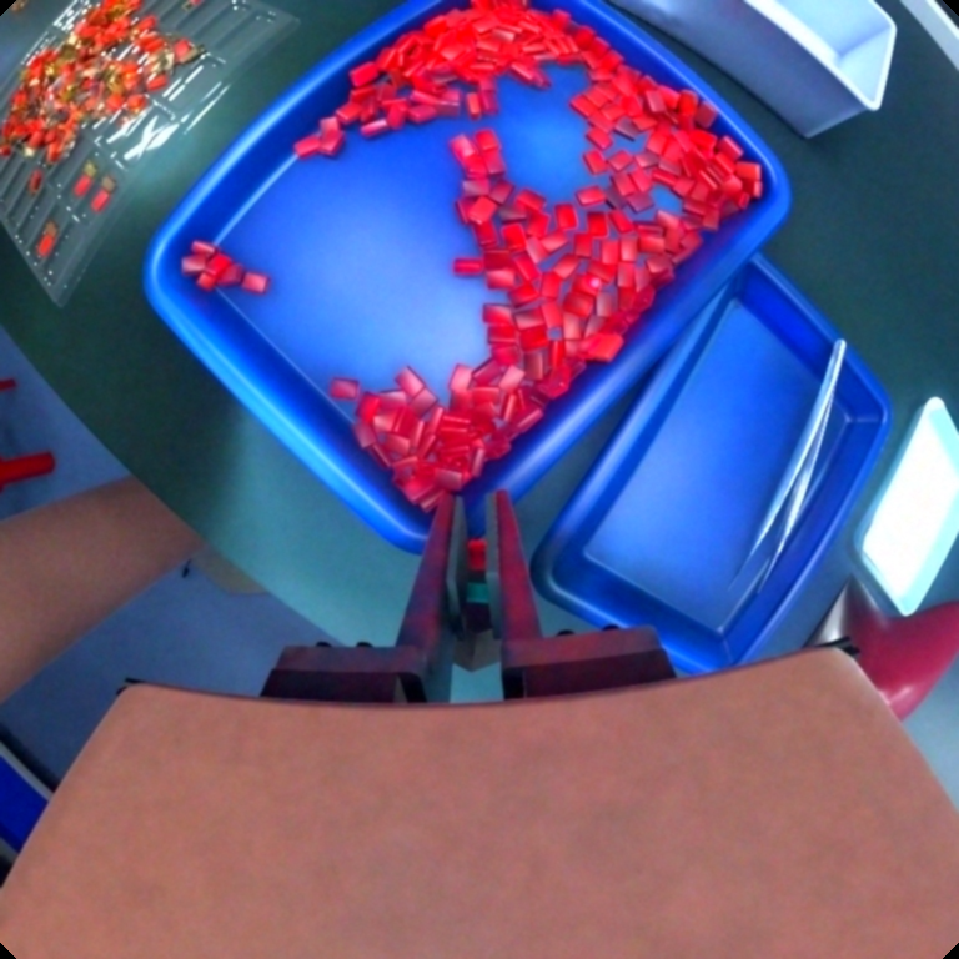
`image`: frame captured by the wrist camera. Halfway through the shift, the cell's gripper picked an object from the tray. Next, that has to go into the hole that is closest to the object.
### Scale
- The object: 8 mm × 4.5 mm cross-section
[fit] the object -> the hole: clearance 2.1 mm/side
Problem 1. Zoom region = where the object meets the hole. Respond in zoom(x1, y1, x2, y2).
zoom(390, 520, 520, 650)
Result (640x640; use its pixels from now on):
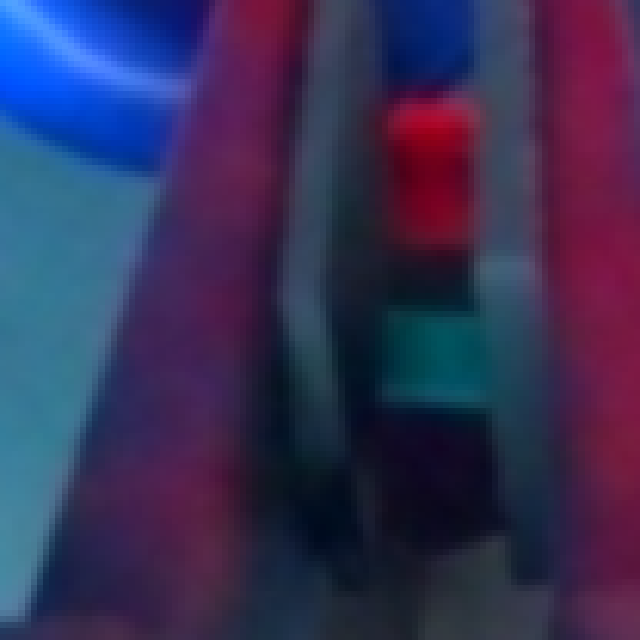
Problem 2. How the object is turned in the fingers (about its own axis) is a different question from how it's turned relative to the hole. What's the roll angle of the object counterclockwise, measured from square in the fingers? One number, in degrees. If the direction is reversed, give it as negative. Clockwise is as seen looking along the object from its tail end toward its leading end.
0.0
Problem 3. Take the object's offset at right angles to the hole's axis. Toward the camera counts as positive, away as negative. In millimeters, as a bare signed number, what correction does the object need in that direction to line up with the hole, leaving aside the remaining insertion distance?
5.1
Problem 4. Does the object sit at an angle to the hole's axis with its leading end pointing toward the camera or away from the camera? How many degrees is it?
16.0° away
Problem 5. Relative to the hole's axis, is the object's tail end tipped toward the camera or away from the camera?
Toward
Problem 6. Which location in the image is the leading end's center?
(436, 220)
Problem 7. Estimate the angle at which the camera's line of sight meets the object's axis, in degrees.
35.4
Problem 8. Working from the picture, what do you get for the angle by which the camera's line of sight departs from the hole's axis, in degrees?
47.9
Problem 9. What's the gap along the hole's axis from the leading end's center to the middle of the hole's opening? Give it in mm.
8.5 mm
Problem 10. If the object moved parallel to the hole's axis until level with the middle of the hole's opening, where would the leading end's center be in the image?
(424, 310)
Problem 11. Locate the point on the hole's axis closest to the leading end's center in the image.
(446, 267)
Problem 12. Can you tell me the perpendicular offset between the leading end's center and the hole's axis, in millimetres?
5.2
